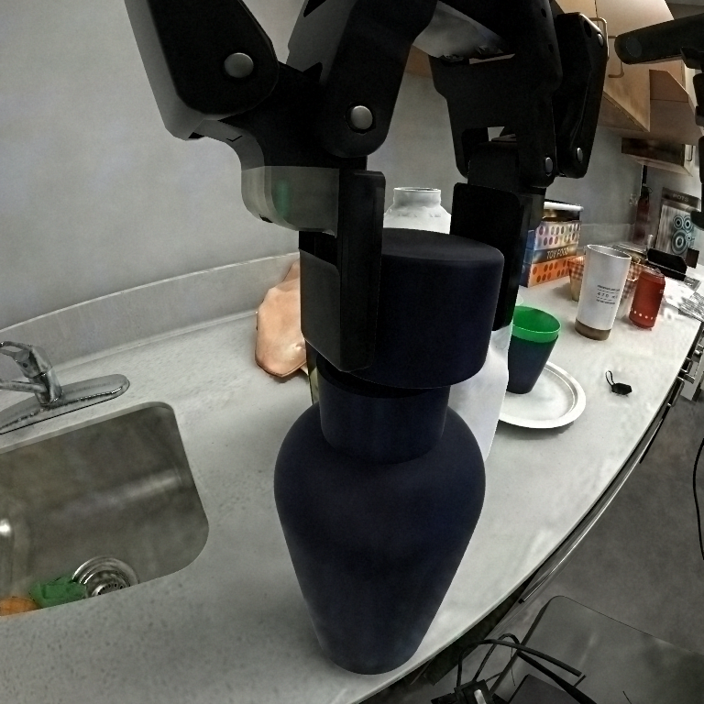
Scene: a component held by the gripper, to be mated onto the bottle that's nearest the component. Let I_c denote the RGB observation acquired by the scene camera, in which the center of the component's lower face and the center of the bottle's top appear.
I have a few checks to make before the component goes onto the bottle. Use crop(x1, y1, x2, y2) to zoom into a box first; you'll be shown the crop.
crop(230, 200, 560, 530)
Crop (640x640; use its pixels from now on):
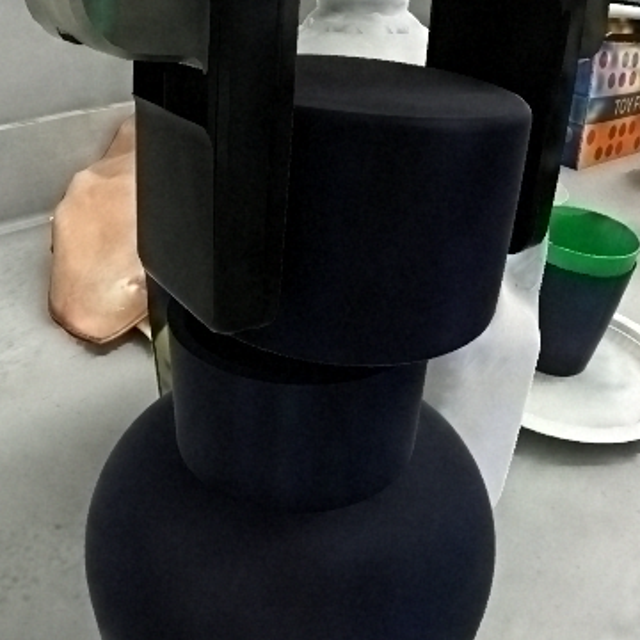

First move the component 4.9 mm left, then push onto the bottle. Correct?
No. Tilt the component's top 3° left, pivoting on its lower end. Then make that move, and push it straight on.

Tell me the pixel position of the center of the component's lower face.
[338, 283]

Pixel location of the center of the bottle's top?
[300, 306]

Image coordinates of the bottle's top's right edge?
[434, 312]

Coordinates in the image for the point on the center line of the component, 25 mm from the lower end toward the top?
[356, 97]

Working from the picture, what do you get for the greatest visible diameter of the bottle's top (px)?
266 px

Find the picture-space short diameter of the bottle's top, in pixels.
135 px

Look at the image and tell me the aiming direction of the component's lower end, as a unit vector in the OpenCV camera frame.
[-0.03, 0.89, 0.46]

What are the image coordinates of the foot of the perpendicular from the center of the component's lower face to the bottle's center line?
[301, 281]

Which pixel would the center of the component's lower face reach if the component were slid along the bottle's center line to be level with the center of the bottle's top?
[336, 307]
